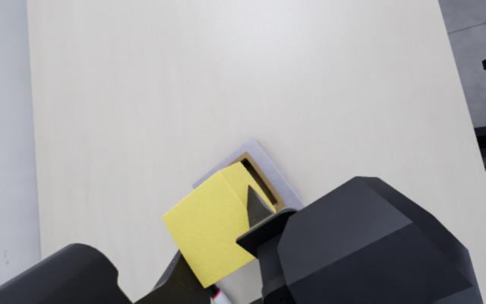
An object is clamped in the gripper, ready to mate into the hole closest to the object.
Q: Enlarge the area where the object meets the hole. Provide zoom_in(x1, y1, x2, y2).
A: zoom_in(150, 110, 310, 270)
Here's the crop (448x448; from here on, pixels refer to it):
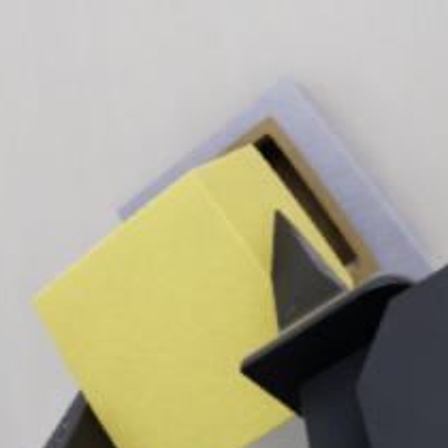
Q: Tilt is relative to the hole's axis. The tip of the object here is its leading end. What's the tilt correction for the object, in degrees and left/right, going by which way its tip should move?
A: 2° right
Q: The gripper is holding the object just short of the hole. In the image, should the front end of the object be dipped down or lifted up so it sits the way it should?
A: down
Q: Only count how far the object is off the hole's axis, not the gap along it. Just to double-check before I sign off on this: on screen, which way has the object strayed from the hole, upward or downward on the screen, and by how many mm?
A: Downward, 2.8 mm
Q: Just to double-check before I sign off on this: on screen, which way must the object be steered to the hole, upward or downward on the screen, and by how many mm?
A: Upward, 2.8 mm
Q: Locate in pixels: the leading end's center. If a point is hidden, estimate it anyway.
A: (237, 257)
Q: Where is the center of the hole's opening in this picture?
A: (252, 241)
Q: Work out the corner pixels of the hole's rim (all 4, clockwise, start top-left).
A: (153, 220), (268, 131), (365, 264), (236, 350)
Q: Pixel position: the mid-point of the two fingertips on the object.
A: (208, 275)
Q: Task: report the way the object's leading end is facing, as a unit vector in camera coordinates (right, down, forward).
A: [0.22, -0.06, 0.97]
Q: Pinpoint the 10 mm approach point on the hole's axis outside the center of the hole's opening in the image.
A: (245, 247)
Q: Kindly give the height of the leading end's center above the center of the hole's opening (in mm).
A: 14.8 mm
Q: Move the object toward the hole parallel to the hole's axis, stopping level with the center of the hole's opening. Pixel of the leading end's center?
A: (249, 248)
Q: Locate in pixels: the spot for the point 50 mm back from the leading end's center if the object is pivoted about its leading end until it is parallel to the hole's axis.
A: (179, 305)
